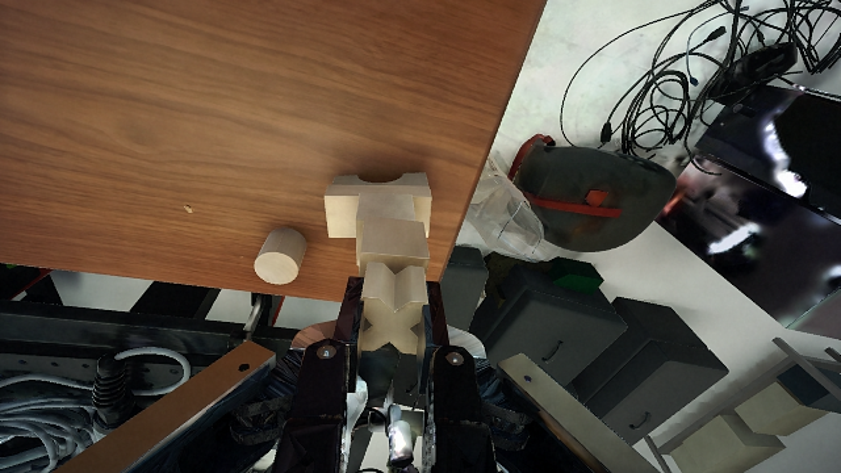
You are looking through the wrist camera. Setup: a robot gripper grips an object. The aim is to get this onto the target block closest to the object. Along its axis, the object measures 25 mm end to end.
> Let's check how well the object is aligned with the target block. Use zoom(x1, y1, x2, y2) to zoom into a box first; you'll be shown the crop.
zoom(320, 210, 460, 350)
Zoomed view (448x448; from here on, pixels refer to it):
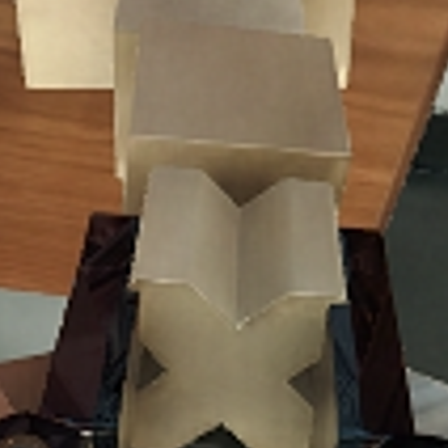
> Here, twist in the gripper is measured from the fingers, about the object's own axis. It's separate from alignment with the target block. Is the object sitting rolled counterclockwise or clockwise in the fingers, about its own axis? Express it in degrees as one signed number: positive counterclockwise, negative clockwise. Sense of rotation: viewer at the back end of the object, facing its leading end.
-2
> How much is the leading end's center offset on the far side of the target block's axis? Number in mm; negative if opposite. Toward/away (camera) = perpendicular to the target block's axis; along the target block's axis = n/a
0.0
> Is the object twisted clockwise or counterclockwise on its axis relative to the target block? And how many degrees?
1° counterclockwise
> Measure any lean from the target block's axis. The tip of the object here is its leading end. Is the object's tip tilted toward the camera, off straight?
No.
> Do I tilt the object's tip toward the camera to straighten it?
Yes.
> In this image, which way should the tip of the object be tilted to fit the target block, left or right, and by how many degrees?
Left, 2 degrees
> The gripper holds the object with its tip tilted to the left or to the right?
The tip is tilted to the right.
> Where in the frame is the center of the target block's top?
(228, 229)
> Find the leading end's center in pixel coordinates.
(233, 250)
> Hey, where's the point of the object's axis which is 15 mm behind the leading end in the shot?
(230, 321)
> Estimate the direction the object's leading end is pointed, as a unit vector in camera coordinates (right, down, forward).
[-0.05, -0.42, 0.91]
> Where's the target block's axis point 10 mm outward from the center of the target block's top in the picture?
(230, 282)
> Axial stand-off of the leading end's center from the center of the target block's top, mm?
4.2 mm
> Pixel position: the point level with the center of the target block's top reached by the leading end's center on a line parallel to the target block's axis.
(232, 229)
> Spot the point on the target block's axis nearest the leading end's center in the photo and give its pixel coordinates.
(229, 251)
